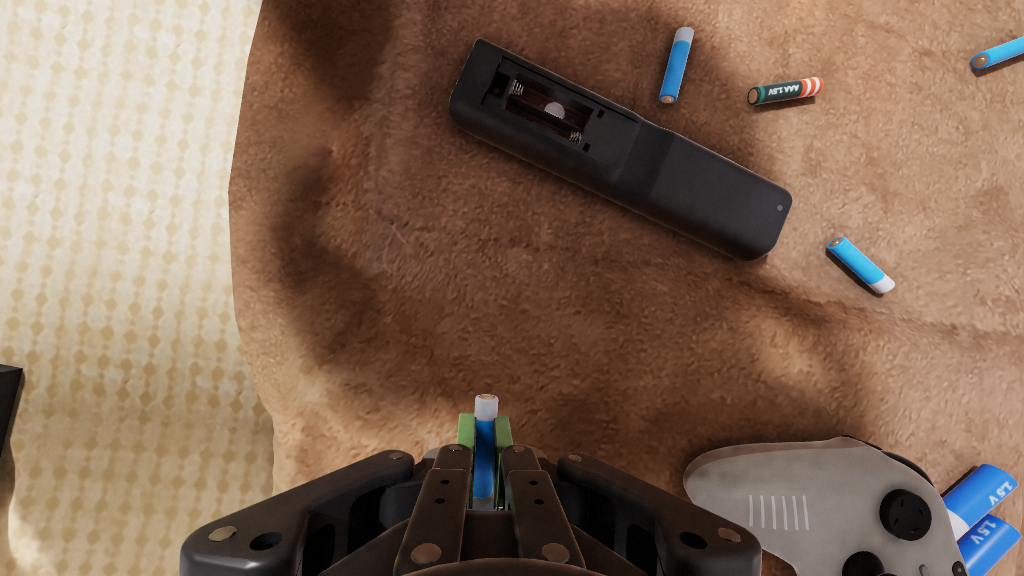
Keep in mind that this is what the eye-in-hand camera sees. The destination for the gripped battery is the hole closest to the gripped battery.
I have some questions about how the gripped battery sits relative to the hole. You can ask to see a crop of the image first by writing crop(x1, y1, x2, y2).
crop(420, 410, 550, 540)
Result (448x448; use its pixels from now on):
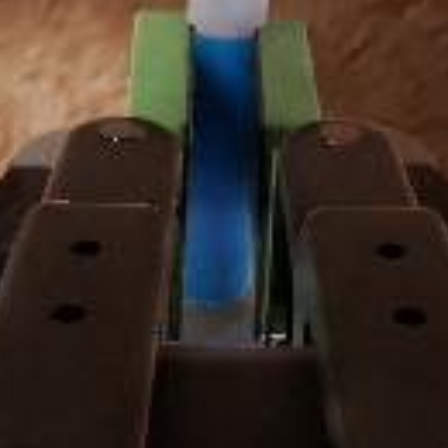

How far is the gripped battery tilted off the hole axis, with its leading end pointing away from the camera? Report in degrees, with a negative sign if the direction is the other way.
-0.3

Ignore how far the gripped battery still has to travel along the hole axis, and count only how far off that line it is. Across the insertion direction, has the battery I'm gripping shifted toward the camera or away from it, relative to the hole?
It has shifted away from the camera.
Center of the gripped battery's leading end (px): (210, 293)
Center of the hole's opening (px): (209, 314)
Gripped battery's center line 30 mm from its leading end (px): (224, 64)
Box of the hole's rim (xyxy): [166, 291, 252, 339]
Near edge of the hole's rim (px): (207, 339)
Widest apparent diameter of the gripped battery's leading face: 78 px
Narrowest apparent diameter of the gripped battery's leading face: 42 px
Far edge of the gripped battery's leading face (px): (212, 273)
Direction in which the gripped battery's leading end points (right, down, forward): [-0.06, 1.00, -0.02]
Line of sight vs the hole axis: 60.9°
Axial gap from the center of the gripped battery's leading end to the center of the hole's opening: 1.0 mm
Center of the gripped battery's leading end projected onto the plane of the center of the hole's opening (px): (209, 301)
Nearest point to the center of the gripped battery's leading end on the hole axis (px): (209, 306)
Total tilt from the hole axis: 1.1°
